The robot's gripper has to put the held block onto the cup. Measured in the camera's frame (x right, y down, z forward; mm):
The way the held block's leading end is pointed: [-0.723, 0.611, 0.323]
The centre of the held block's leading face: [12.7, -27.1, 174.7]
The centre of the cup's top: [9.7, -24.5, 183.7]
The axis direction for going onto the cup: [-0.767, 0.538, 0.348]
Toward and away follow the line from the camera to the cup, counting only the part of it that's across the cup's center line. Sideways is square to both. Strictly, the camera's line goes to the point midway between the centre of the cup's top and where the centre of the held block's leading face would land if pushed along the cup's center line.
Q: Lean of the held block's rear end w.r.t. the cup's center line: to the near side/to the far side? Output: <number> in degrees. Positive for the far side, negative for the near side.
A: 2
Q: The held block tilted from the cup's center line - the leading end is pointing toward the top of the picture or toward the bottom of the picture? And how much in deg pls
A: 5 degrees down
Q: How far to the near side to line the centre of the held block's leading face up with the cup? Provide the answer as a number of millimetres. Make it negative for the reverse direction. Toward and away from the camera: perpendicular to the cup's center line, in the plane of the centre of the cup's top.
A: -7
